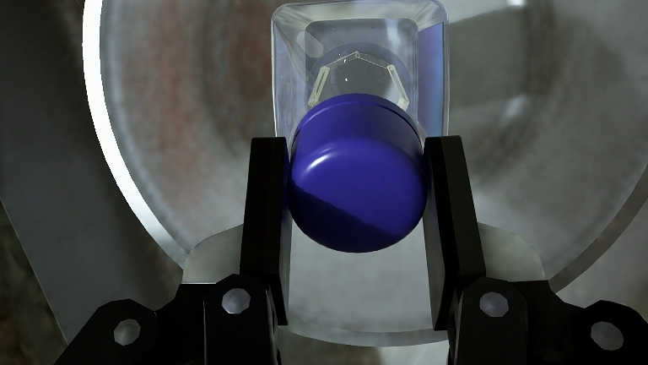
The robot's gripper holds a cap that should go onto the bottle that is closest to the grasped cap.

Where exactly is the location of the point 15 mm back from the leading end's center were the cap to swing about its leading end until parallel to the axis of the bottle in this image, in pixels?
(355, 162)
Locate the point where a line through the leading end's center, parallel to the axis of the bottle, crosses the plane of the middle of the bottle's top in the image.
(357, 145)
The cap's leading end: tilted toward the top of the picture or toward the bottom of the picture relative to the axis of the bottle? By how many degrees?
23° up
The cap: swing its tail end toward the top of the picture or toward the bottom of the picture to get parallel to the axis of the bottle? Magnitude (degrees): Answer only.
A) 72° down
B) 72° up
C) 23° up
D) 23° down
C
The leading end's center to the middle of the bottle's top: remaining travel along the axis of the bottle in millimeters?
Hard to tell when looking along the axis: about 3 to 20 mm. A side view would help.
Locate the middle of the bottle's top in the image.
(357, 103)
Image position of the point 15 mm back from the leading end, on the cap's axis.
(356, 186)
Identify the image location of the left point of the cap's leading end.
(292, 151)
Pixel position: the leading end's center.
(356, 151)
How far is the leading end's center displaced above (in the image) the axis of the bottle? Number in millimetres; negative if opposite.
-11
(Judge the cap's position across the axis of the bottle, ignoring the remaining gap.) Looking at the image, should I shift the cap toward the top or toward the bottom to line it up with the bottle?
Shift it toward the top of the image.
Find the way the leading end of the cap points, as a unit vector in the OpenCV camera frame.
[0.04, -0.57, 0.82]
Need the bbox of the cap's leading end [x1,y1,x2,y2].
[292, 93, 421, 203]
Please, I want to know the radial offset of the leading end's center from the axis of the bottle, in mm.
11
